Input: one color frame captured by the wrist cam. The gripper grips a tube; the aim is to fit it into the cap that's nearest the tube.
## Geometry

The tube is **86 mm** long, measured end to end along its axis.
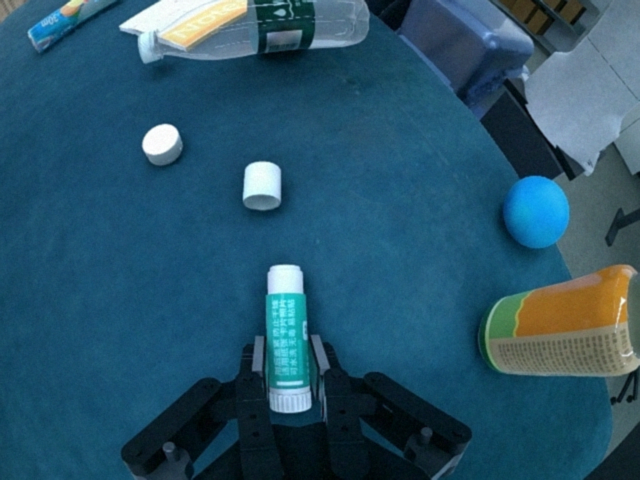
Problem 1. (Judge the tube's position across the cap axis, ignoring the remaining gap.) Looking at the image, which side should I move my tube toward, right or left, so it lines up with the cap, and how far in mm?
Left, 15.0 mm
